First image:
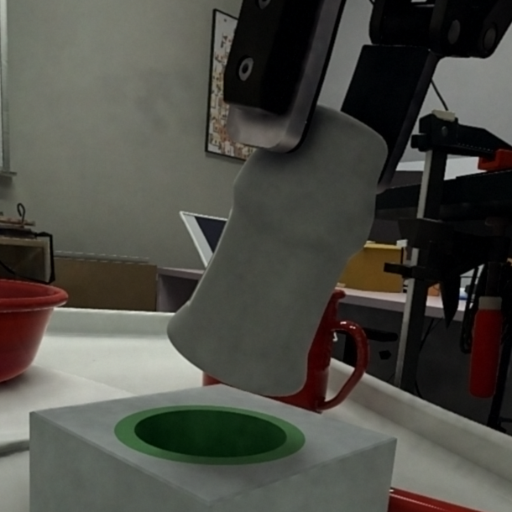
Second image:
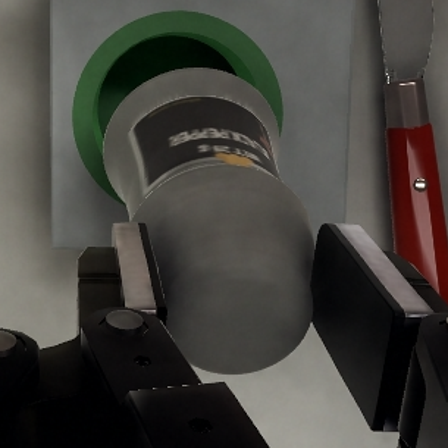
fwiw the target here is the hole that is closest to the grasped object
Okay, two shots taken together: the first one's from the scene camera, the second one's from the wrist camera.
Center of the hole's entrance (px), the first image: [211, 430]
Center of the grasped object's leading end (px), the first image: [236, 355]
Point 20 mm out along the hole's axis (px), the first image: [216, 368]
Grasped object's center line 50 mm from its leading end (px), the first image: [307, 197]
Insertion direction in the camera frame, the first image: [-0.09, 0.97, 0.21]
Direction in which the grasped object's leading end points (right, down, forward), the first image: [-0.41, 0.83, 0.38]
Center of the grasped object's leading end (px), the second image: [189, 146]
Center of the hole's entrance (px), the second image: [176, 116]
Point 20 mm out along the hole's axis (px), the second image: [180, 121]
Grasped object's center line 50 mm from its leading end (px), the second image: [220, 260]
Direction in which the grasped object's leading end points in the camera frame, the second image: [0.03, -0.50, 0.86]
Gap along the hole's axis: 24.9 mm
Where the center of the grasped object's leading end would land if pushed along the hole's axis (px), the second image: [183, 138]
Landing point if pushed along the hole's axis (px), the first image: [230, 434]
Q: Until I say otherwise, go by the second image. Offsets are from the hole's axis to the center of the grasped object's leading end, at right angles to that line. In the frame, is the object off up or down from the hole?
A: down
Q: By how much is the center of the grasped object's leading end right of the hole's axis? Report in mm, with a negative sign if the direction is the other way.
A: 2.3
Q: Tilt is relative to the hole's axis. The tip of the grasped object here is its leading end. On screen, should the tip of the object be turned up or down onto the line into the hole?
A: down
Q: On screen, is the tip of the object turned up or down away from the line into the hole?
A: up
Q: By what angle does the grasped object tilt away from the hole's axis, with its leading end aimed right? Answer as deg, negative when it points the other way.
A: -4
